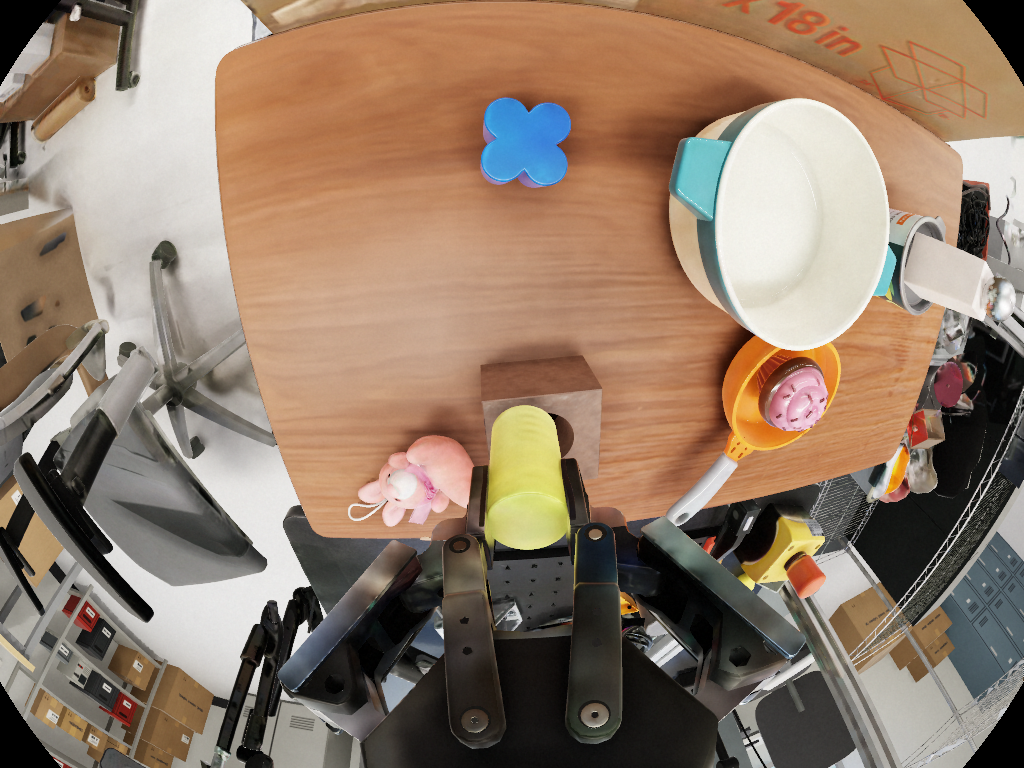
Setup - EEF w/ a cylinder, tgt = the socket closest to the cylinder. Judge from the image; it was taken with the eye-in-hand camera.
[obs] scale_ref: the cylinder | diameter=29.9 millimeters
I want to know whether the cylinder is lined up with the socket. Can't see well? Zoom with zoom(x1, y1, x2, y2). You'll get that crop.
zoom(350, 300, 630, 580)
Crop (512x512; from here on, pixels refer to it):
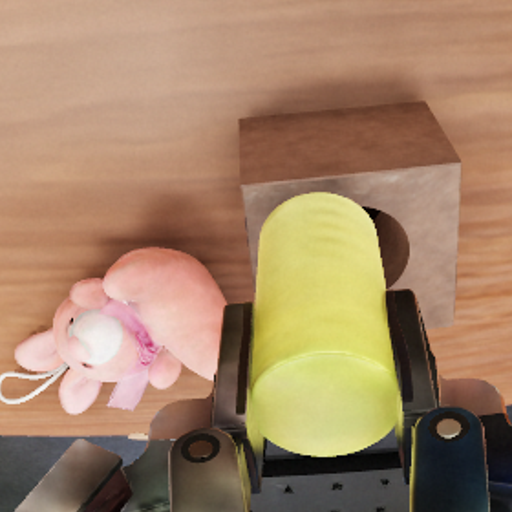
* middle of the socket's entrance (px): (352, 256)
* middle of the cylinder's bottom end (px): (318, 242)
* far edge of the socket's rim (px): (361, 300)
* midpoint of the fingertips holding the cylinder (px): (323, 331)
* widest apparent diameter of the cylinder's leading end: 117 px
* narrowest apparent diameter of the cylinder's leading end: 97 px
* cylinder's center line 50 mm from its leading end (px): (325, 380)
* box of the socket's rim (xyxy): [294, 206, 409, 302]
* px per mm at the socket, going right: 3.7
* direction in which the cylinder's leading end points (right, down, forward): [0.00, -0.46, 0.89]
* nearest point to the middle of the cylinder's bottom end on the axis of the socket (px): (357, 276)
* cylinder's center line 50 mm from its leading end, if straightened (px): (344, 378)
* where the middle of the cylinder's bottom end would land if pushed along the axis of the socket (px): (314, 223)
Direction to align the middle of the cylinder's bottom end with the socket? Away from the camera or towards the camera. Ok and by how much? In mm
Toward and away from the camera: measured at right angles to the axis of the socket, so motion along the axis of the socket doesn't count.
away, 13.4 mm
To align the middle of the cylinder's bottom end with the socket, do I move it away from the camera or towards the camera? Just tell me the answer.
away
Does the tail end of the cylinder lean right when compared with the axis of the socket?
no
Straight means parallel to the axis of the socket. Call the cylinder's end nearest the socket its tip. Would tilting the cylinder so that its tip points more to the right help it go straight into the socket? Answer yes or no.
no
